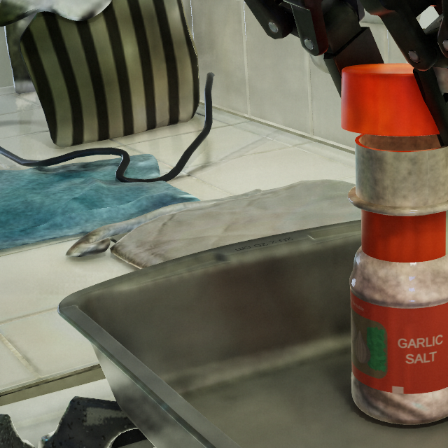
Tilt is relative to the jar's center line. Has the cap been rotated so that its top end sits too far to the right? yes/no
yes
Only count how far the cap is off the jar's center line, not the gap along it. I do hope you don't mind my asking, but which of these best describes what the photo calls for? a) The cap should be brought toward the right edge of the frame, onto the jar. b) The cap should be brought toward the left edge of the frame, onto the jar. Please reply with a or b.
a
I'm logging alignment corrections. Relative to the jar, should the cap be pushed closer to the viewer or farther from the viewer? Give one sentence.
It should be pushed closer to the viewer.
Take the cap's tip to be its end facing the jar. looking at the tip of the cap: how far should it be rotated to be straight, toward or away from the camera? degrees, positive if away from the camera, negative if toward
+5°
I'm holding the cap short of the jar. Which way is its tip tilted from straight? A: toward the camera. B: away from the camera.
A
